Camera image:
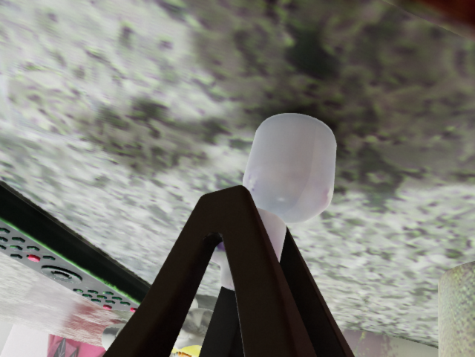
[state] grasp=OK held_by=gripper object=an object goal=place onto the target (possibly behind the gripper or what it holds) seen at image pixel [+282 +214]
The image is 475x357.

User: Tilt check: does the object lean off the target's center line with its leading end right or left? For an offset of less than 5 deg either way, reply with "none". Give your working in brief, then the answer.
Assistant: Leading end at (248, 218)
20 mm back along its center line: (234, 285)
If it were straight, that would be at (235, 283)
The difference has a component of 0.2 px left
At about 3.63 px/mm, that's 0.2 / 3.63 = 0.1 mm
Its back end leans asin(0.1 / 20) = 0° that way
Answer: none

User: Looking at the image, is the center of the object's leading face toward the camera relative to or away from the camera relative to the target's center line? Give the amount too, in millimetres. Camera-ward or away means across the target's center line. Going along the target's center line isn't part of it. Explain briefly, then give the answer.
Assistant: Leading end at (248, 218), target at (282, 214)
Gap along the axis ≈ 7.9 mm
Pushed straight on, it lands at (253, 194)
Its miss has a component of 13.7 px toward the camera
Scale that way ≈ 1.47 px/mm
Offset = 13.7 / 1.47 = 9.3 mm
Answer: Toward, 9.3 mm

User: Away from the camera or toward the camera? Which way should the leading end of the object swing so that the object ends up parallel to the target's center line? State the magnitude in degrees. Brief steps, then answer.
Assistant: If it were straight, the object would be seen about 65° from end-on
It's seen about 70° from end-on
Its back end leans 70 - 65 = 5° away from the camera, so its leading end points toward the camera
Answer: Away, 5 deg
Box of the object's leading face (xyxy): [211, 202, 287, 232]
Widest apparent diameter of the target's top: 54 px
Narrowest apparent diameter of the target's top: 24 px
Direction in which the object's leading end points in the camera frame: [0.20, -0.89, 0.41]
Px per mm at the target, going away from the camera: 1.4
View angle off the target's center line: 64 deg
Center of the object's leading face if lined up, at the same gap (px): (278, 237)
